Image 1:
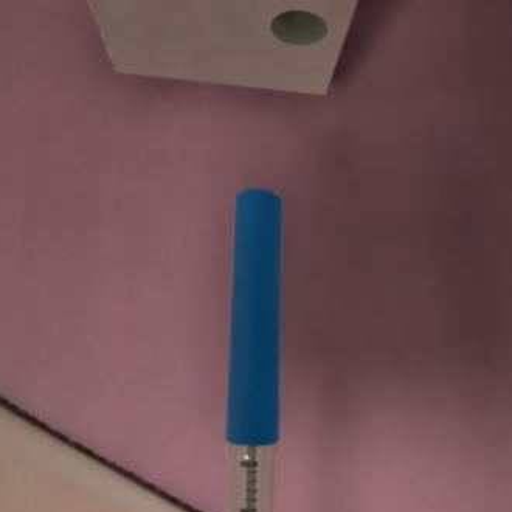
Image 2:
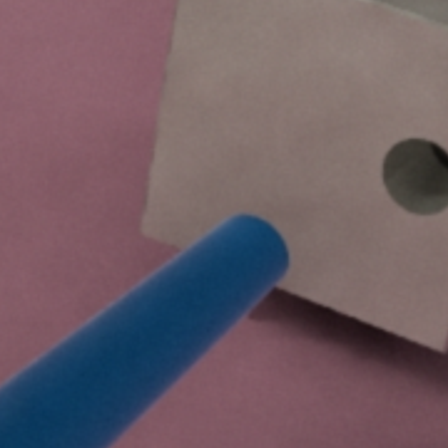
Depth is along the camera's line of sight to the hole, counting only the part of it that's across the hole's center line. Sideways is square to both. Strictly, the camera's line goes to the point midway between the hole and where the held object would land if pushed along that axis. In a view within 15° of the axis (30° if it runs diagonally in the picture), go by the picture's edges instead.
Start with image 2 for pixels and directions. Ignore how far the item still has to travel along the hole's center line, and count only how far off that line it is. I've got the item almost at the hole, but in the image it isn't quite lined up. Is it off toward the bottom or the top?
top

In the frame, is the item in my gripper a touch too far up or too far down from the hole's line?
up

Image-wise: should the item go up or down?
Down

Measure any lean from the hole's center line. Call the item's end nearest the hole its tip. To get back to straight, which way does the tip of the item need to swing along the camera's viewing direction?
Away from the camera

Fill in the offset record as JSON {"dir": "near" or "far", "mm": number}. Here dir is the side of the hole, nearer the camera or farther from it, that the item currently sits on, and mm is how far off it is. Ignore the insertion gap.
{"dir": "far", "mm": 3}

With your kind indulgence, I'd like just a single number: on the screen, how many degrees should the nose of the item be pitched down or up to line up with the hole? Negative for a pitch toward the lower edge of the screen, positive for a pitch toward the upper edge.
-3°
